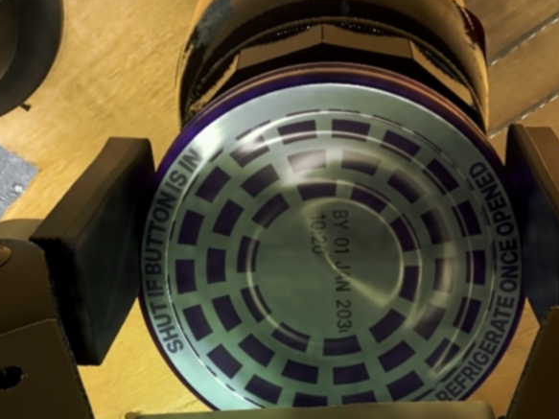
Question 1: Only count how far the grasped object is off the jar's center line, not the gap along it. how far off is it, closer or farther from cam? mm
farther, 4 mm
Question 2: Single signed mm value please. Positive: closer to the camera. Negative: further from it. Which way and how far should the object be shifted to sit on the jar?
4
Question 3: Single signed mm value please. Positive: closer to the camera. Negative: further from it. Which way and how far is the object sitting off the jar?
-4
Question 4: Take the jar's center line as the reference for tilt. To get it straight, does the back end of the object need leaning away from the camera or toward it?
Away from the camera
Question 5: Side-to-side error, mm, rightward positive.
-1 mm
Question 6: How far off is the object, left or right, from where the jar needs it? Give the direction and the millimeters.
1 mm left
